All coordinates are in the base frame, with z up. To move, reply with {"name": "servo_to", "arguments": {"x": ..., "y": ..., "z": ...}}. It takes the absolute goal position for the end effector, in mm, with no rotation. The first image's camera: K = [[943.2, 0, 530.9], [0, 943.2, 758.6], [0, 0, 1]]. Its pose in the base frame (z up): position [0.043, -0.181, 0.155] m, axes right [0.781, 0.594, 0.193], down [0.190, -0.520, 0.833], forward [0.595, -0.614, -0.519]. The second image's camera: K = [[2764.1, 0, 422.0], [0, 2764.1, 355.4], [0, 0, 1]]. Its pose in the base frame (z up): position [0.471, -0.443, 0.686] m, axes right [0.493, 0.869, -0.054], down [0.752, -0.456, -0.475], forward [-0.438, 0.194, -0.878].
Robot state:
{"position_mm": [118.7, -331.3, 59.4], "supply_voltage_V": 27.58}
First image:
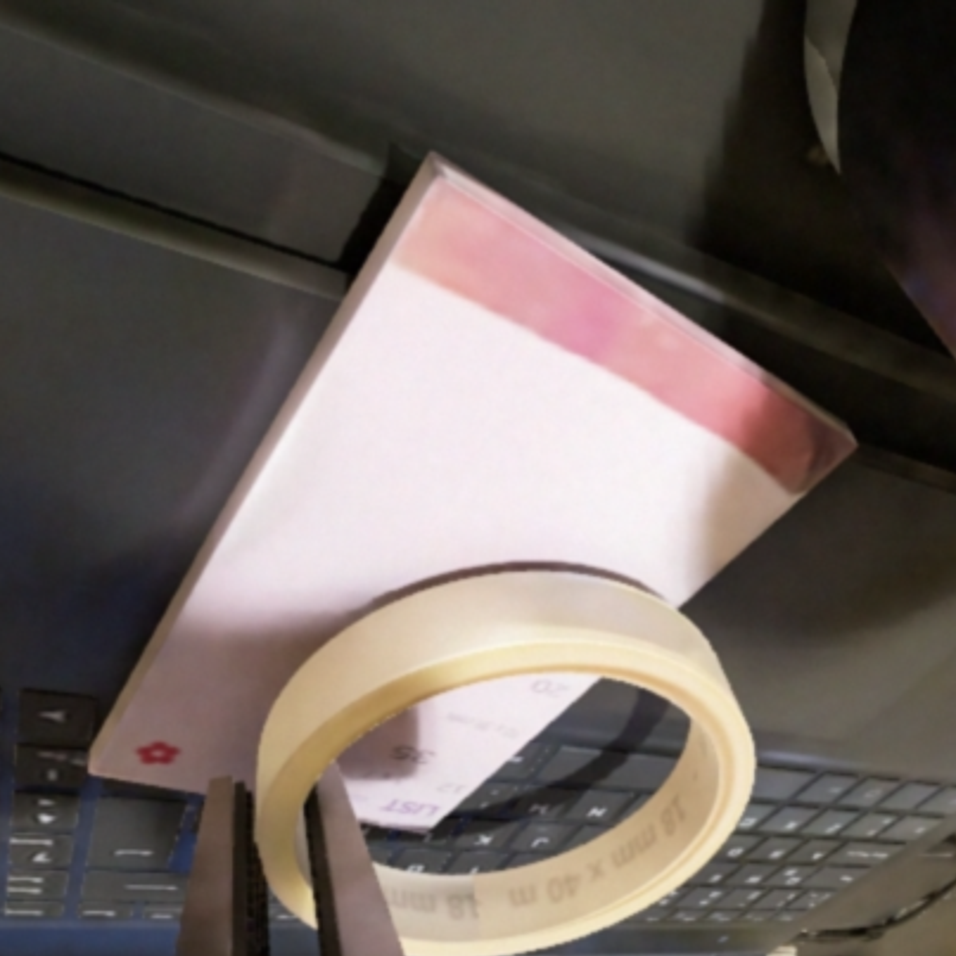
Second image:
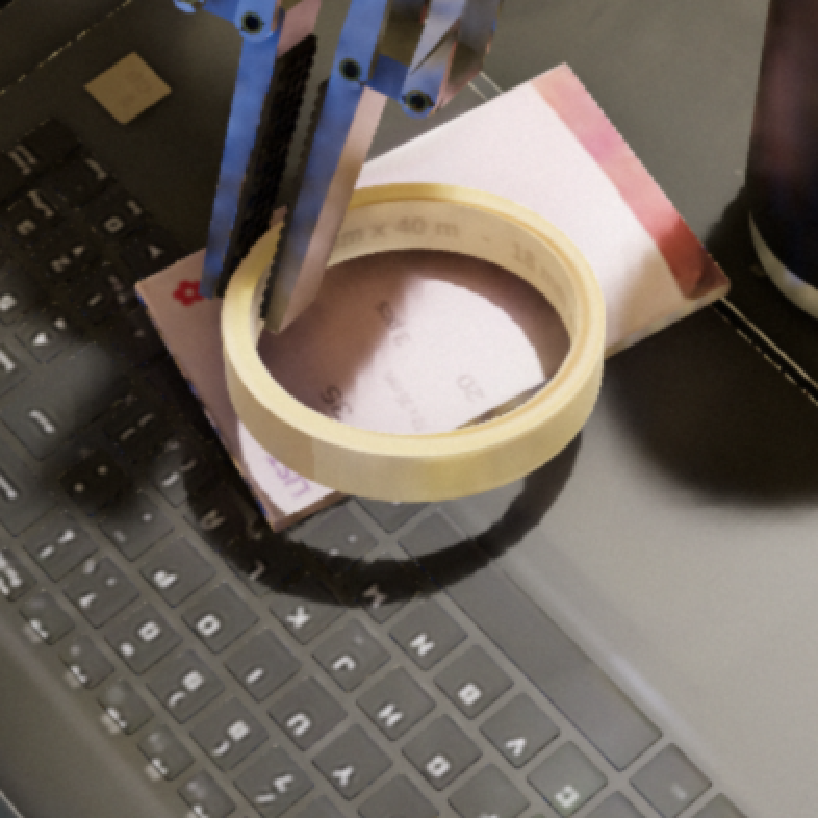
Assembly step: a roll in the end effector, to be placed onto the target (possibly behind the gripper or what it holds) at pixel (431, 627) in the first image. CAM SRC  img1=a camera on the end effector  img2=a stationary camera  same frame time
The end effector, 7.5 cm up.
{"name": "servo_to", "arguments": {"x": 118.7, "y": -331.3, "z": 134.4}}
